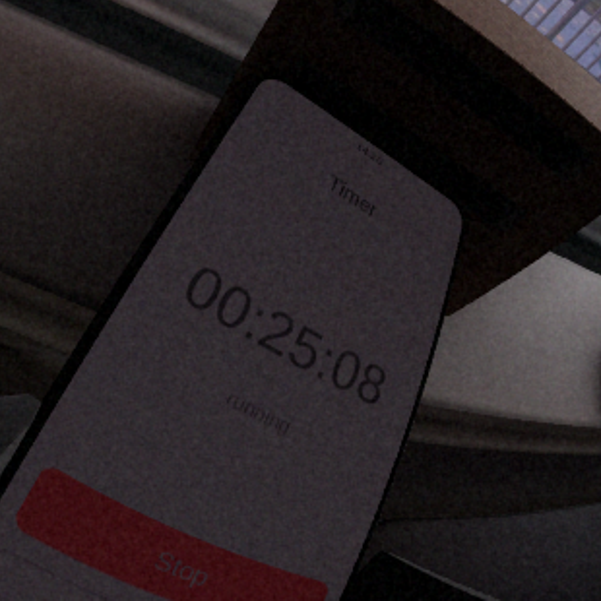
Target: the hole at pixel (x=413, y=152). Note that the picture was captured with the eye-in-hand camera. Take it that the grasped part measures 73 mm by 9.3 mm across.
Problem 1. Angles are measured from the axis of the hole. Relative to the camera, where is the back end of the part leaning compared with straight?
Away from the camera
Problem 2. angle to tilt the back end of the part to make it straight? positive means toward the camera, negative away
+10°
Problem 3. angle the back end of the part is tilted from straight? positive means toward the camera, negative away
-10°
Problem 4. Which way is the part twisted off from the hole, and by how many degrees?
Clockwise, 3°
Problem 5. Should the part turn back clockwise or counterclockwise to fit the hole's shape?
counterclockwise
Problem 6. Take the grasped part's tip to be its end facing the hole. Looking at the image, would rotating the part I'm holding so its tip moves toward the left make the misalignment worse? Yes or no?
No
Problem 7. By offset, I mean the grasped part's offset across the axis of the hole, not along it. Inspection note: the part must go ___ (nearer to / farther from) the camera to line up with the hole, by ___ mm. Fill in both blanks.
Farther from, 2 mm
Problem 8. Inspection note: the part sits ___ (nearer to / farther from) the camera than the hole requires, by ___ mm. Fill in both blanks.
Nearer to, 2 mm
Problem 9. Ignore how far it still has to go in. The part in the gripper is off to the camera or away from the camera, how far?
To the camera, 2 mm.
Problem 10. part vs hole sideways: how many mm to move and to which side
13 mm, right
